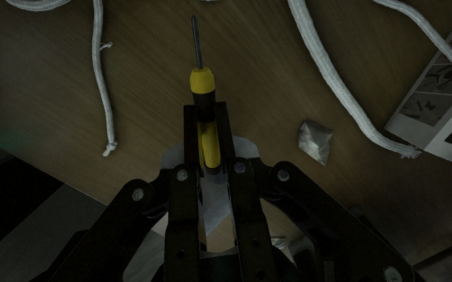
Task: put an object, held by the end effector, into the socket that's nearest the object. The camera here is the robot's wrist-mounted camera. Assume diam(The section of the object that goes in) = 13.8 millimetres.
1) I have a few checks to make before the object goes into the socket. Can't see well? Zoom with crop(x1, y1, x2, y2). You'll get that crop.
crop(160, 100, 260, 200)
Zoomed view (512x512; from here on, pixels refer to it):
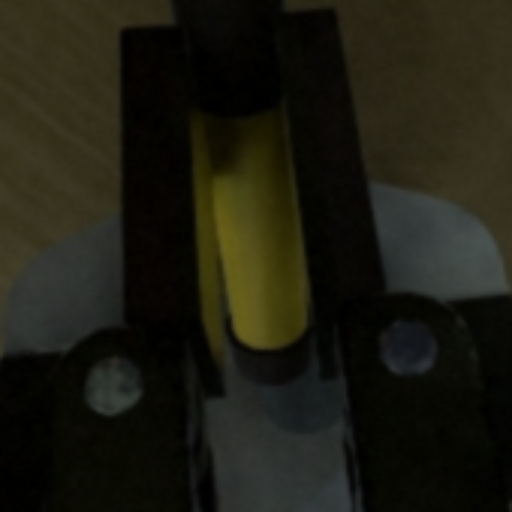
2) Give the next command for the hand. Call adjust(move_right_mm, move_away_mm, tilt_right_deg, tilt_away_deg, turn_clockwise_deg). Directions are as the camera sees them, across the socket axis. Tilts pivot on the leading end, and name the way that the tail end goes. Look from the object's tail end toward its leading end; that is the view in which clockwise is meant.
adjust(3.6, -2.2, -6, -11, 0)
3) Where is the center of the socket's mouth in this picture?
(307, 390)
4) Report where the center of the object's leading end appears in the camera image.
(275, 363)
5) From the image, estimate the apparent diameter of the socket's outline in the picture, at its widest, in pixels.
95
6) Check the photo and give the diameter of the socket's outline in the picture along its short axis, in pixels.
83
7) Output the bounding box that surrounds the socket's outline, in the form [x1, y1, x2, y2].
[261, 349, 354, 433]
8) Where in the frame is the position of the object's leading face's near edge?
(284, 391)
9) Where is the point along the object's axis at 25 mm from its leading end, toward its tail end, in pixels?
(259, 241)
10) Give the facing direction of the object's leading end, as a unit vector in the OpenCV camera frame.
[0.05, 0.78, 0.63]
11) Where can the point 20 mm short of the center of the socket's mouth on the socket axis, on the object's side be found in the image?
(290, 324)
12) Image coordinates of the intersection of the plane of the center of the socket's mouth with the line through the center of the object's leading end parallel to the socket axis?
(282, 385)
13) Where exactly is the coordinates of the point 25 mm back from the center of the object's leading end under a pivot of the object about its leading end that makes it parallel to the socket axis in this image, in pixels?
(247, 271)
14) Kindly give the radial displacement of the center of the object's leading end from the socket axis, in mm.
4.2
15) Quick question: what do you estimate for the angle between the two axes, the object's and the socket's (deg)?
13
